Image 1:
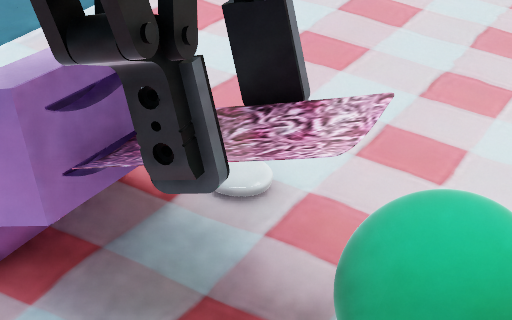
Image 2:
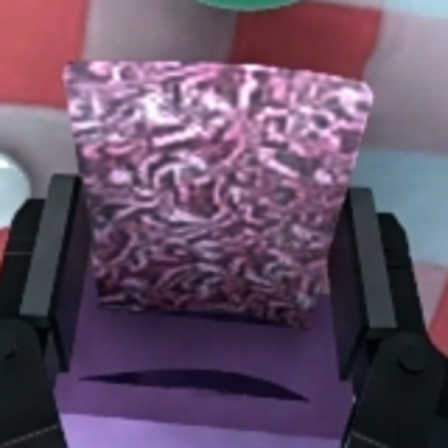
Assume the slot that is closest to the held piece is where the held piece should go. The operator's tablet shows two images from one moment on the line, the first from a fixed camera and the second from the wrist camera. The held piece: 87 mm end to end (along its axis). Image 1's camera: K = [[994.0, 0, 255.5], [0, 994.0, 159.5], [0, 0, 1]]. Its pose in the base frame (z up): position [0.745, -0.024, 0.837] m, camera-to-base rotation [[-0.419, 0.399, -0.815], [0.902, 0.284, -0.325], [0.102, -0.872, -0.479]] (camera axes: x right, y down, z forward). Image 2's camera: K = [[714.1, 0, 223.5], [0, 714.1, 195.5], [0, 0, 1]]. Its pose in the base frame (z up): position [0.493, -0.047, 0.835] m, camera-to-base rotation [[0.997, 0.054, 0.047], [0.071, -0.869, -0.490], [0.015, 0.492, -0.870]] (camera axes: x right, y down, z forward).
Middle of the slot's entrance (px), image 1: (117, 150)
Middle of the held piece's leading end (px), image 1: (118, 143)
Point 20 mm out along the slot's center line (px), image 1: (169, 147)
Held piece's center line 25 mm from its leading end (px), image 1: (184, 139)
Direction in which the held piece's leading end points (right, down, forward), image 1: [-0.89, 0.05, 0.46]
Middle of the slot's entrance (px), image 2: (203, 309)
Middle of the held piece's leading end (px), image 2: (204, 315)
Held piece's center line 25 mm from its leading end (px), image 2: (207, 262)
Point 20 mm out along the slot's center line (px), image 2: (206, 268)
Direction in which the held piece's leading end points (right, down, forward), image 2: [-0.05, 0.64, 0.77]
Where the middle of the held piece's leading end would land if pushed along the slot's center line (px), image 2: (204, 317)
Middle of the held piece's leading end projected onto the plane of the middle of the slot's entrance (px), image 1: (115, 143)

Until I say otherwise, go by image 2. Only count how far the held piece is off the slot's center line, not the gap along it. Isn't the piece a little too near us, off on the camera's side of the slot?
Yes

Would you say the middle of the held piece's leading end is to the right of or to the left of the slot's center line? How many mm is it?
0 mm

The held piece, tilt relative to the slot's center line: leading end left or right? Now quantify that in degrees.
Right, 0.6°

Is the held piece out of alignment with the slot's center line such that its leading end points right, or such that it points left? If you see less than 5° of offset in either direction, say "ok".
ok

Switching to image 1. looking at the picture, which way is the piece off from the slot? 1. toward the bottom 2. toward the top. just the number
2
